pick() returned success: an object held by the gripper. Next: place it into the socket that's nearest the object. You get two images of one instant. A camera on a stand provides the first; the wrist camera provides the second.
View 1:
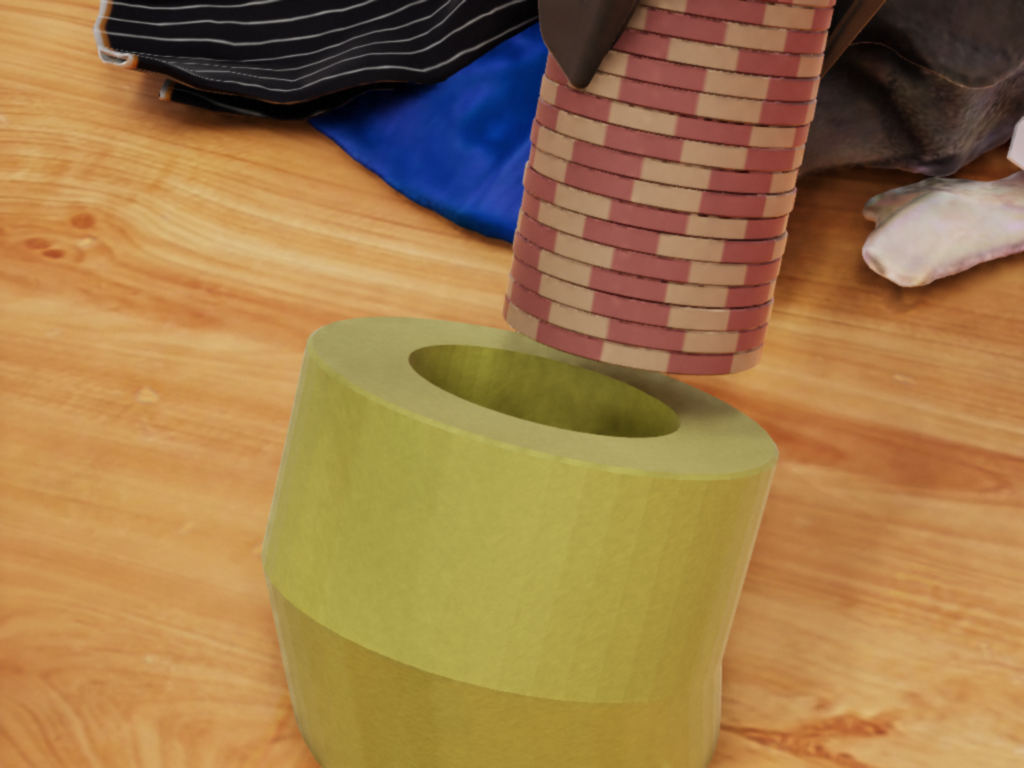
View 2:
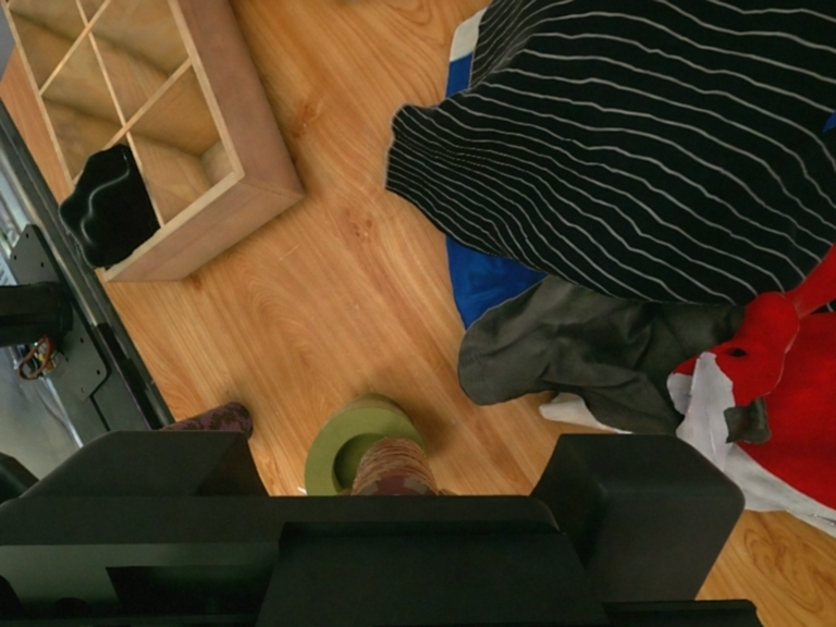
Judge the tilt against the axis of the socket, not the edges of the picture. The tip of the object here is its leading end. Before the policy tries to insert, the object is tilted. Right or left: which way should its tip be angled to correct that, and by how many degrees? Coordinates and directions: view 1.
Left, 4 degrees

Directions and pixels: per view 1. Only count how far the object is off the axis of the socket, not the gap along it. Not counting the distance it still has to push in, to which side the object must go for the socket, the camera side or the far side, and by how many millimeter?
To the camera side, 9.6 mm.

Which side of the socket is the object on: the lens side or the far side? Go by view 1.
the far side

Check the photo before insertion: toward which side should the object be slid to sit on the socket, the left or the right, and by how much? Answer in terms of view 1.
The left, 10.5 mm

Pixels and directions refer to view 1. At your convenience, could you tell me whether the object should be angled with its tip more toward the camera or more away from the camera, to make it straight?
Toward
